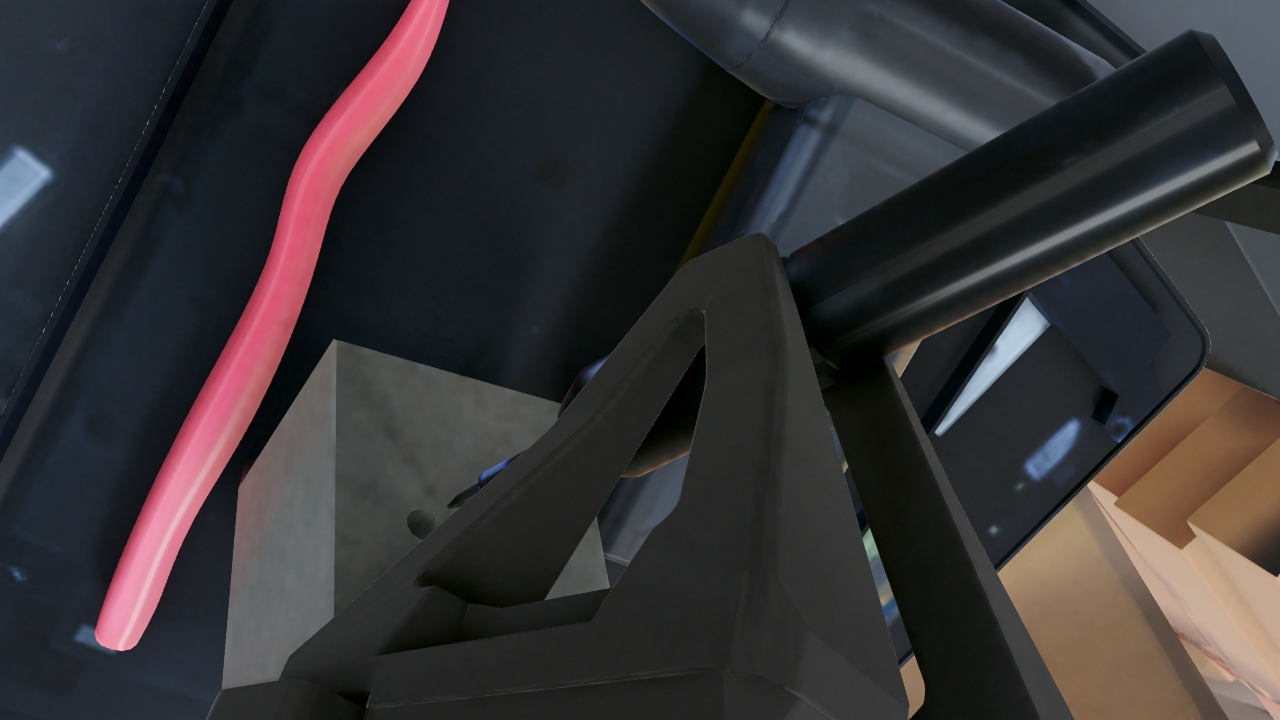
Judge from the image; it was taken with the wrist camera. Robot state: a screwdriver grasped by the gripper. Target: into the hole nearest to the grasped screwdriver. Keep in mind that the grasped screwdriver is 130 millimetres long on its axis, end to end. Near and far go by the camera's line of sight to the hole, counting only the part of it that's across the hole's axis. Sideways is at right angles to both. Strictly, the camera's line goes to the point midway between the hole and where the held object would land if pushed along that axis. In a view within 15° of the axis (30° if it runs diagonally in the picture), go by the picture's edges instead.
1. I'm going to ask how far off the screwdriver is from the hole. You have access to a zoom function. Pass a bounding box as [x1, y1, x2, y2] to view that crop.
[390, 470, 500, 580]
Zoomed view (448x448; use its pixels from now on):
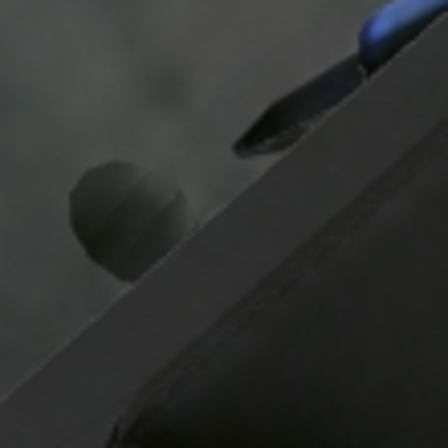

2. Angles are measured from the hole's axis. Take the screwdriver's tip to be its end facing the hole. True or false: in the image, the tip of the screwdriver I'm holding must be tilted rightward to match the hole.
True

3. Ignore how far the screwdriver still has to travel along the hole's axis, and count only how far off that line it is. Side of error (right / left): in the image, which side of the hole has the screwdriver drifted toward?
Right

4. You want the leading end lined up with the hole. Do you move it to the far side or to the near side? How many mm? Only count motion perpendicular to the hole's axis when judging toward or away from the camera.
5.4 mm to the near side

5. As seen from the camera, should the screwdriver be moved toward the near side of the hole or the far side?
near
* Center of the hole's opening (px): (135, 223)
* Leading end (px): (240, 150)
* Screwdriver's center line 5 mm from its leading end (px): (320, 108)
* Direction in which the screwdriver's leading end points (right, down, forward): [-0.76, 0.42, 0.49]
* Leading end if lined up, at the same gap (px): (152, 204)
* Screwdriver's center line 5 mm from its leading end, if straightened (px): (295, 85)
